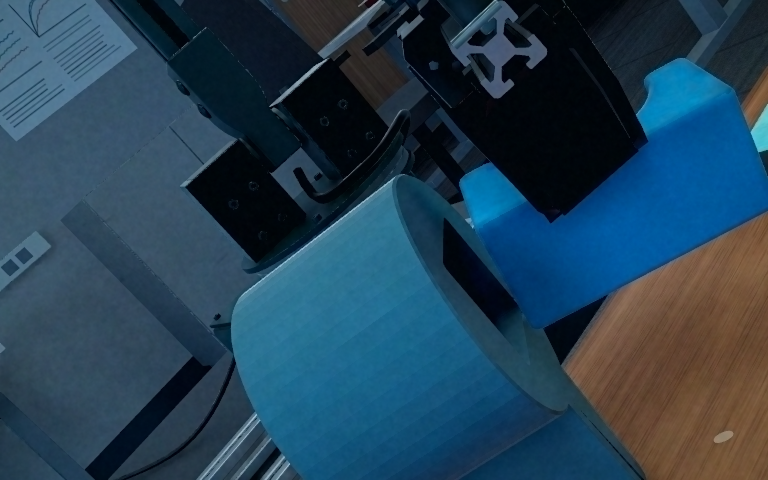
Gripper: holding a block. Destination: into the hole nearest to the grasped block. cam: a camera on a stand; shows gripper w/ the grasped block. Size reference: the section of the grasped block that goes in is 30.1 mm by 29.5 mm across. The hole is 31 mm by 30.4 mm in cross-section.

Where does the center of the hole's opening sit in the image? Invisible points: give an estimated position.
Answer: [485, 288]
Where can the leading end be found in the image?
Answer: [493, 253]
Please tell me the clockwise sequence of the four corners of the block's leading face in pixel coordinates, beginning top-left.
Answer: [455, 178], [509, 273], [534, 335], [473, 229]
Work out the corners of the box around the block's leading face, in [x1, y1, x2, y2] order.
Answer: [455, 178, 534, 335]
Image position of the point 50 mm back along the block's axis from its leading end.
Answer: [696, 149]
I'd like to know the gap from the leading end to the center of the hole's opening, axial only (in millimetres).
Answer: 6.1 mm
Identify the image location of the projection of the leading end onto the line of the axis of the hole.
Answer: [506, 273]
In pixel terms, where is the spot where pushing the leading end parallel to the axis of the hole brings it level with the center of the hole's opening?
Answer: [472, 268]
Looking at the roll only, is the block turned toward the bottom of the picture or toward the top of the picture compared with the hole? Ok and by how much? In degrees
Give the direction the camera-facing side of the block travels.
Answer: Down, 8 deg
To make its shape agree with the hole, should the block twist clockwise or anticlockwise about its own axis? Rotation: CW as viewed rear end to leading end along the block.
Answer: Clockwise
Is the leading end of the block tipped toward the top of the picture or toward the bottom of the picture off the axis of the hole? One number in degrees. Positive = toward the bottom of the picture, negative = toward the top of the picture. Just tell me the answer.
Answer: -8
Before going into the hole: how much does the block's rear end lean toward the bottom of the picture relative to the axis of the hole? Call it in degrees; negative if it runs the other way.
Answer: 8
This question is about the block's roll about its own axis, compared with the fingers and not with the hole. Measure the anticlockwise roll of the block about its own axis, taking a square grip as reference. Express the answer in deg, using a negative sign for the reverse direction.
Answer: 7
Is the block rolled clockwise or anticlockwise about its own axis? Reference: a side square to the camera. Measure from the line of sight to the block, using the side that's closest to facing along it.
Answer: Anticlockwise
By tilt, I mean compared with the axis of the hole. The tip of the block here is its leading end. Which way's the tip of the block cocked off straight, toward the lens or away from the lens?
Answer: Toward
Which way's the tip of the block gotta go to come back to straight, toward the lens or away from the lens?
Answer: Away
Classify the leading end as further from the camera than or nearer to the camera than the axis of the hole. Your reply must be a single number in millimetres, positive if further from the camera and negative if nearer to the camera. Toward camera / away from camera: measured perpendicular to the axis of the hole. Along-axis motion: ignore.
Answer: 0.7
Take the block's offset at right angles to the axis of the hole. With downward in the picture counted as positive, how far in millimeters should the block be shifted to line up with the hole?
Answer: +5.3 mm
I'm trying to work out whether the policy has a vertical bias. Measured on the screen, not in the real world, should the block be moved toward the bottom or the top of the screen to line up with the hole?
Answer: Bottom
